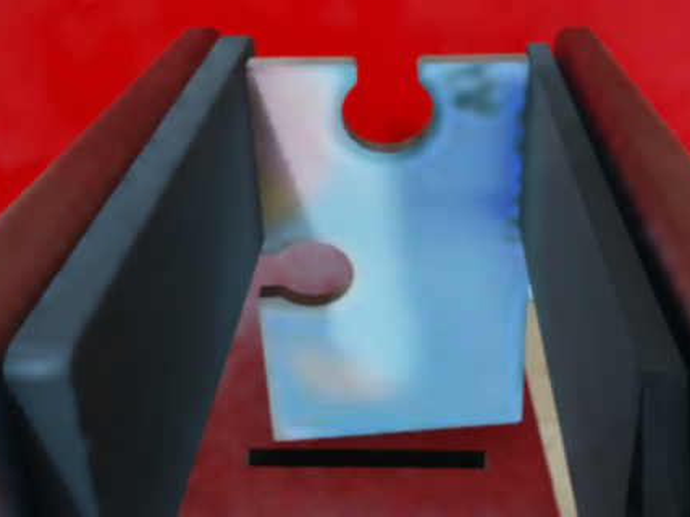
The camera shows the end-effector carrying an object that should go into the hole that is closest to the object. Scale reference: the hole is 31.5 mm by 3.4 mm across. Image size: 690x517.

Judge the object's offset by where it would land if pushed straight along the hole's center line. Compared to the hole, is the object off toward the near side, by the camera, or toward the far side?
Toward the near side, 6.2 mm.
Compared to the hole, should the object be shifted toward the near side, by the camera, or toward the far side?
Toward the far side, 6.2 mm.
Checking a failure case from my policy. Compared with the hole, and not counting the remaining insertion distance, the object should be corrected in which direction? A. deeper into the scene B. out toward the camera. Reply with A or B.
A
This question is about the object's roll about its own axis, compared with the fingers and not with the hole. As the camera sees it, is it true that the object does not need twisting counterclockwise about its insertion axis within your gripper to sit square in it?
Yes
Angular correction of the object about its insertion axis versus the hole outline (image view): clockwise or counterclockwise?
clockwise
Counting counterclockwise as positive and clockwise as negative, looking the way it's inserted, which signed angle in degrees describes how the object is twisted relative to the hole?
3.2°
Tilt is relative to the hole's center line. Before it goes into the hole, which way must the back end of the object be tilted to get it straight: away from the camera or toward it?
The back end must be tilted 15.5° away from the camera.
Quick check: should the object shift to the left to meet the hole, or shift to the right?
It should shift to the left.
